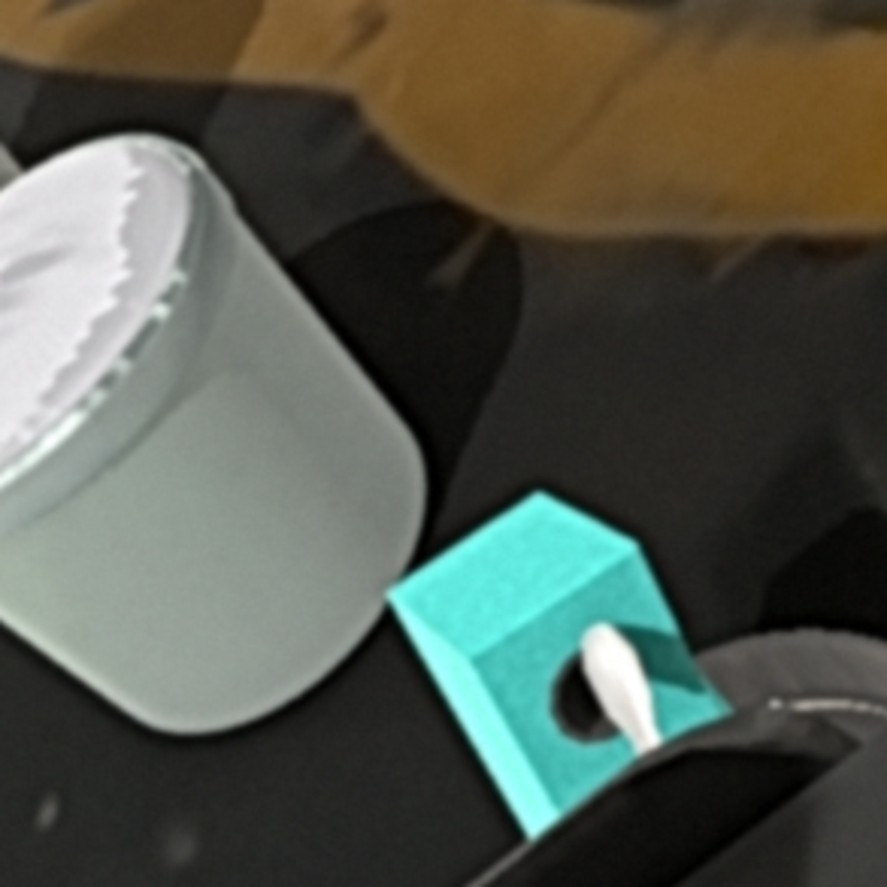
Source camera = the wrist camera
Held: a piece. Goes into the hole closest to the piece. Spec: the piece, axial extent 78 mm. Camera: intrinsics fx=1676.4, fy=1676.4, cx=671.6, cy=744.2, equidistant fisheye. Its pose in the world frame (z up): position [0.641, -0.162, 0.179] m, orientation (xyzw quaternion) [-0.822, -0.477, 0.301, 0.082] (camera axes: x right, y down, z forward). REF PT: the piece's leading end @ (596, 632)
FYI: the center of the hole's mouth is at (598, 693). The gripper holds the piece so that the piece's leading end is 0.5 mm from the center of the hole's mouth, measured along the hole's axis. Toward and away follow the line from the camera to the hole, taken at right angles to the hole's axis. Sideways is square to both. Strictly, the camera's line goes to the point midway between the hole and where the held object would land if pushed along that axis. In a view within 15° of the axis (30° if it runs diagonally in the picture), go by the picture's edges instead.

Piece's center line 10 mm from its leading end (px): (624, 692)
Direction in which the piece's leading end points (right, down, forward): [-0.29, -0.60, 0.74]
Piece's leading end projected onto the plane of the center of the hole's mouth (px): (594, 631)
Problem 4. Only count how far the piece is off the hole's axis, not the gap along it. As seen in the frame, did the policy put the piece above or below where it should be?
Above
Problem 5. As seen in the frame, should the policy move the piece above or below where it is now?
Below
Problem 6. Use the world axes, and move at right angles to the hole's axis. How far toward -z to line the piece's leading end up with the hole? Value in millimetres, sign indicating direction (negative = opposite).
5
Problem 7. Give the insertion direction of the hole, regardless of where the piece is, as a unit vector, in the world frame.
[-0.89, -0.33, -0.33]
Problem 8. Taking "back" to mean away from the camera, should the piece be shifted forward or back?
back
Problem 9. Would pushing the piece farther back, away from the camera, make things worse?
No
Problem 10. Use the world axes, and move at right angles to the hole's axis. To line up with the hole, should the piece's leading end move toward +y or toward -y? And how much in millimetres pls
-y, 3 mm
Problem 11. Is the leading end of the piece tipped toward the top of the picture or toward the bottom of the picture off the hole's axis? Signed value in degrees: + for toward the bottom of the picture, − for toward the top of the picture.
-18.6
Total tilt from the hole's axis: 18.9°
